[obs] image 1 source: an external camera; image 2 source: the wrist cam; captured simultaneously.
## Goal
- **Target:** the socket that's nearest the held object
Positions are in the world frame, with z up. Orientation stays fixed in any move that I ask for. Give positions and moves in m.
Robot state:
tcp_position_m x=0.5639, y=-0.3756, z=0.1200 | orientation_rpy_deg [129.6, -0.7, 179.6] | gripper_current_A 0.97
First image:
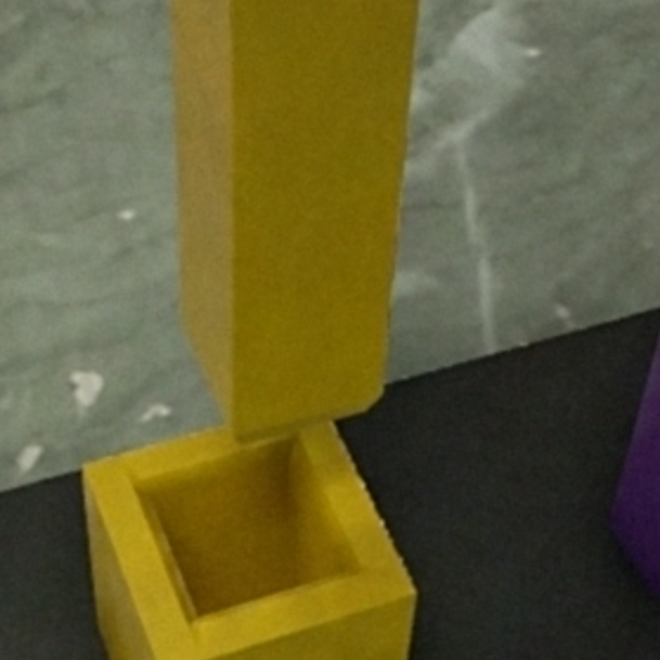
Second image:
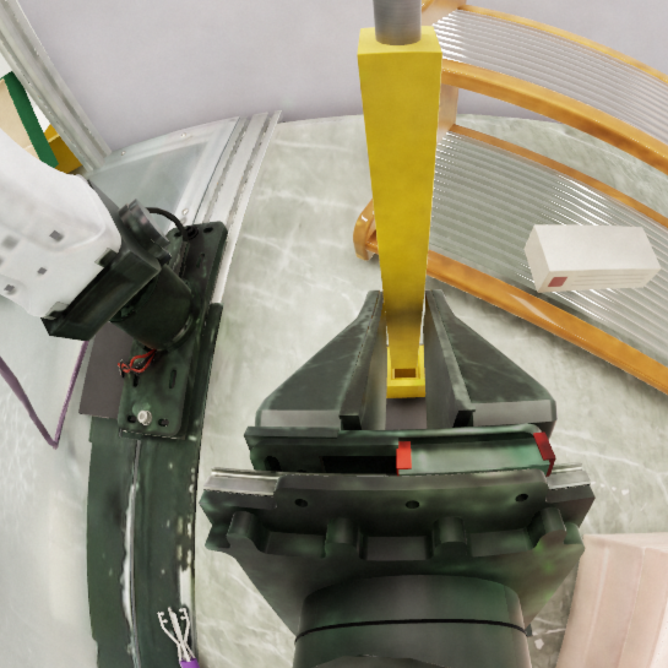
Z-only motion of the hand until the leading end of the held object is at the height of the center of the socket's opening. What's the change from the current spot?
x=0.0000, y=0.0000, z=-0.0221

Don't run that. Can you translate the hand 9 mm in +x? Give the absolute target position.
x=0.5729, y=-0.3756, z=0.1200
